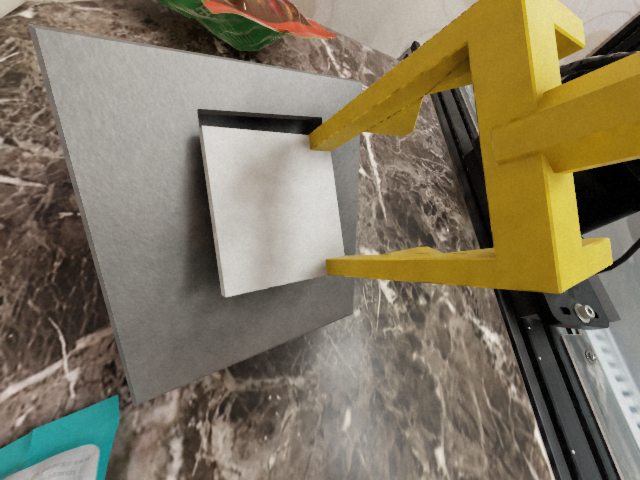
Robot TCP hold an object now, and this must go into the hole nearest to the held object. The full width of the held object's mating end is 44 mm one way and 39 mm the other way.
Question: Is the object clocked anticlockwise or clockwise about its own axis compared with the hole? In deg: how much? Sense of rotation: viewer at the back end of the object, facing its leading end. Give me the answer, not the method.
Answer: clockwise, 3.4°
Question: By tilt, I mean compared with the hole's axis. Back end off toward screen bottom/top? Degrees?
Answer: Toward screen top, 17.2°
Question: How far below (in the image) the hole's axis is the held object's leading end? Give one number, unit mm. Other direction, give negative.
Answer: 6
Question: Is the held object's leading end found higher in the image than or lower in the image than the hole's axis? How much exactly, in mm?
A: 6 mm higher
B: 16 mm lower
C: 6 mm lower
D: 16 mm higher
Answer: C
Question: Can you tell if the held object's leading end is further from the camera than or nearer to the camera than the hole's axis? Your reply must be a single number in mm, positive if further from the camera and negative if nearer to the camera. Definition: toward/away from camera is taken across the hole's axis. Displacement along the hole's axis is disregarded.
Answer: -1
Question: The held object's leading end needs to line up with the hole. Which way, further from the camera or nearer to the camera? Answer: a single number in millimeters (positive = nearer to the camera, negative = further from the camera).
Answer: -1
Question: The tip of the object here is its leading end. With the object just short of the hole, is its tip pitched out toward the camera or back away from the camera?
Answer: Back away from the camera
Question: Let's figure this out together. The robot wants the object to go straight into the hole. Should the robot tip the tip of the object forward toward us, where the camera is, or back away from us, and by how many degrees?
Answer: Forward toward us, 8.2 degrees.
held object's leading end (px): (278, 209)
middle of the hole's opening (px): (271, 188)
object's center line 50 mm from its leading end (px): (410, 156)
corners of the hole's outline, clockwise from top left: (196, 108), (322, 117), (322, 242), (217, 266)
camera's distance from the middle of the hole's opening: 9.5 cm
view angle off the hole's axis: 25.9°
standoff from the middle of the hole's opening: 10 mm
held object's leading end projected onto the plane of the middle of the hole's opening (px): (264, 204)
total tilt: 19.0°
